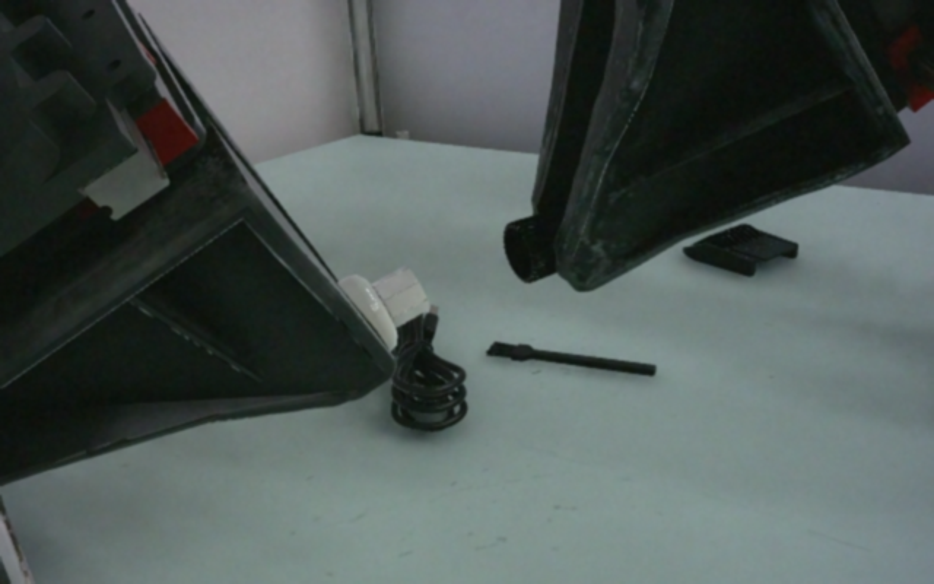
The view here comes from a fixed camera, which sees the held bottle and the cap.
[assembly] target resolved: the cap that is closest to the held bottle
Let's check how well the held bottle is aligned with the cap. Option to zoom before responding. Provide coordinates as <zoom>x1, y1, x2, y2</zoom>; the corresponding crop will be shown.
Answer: <zoom>320, 130, 590, 400</zoom>
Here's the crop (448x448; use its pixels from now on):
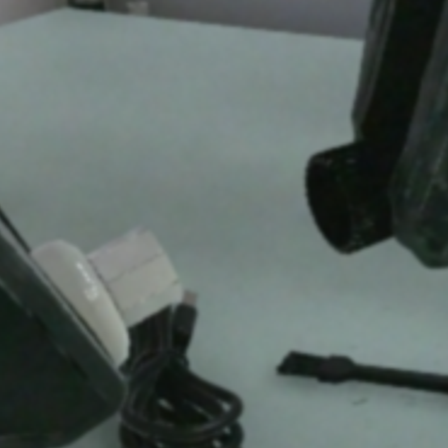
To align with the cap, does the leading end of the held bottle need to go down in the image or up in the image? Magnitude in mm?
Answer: Down, 0.3 mm
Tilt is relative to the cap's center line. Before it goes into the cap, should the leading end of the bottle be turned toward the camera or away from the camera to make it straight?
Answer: away
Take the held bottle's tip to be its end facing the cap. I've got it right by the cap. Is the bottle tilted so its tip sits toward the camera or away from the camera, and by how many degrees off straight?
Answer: Tip toward the camera, 7.6°
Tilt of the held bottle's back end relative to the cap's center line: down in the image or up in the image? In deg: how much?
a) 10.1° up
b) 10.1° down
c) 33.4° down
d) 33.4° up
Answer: b
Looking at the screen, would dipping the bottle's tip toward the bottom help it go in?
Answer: Yes
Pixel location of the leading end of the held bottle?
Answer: [162, 260]
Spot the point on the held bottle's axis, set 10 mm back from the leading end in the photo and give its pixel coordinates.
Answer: [101, 295]
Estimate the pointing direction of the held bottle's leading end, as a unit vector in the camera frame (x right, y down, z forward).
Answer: [0.85, -0.48, 0.21]
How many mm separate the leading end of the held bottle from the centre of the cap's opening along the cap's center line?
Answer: 27.7 mm
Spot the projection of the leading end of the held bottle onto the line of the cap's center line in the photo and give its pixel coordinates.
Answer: [161, 263]
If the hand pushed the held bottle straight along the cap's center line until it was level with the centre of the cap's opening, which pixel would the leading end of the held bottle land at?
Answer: [329, 203]
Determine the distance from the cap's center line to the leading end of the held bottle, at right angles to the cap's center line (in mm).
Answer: 0.5 mm
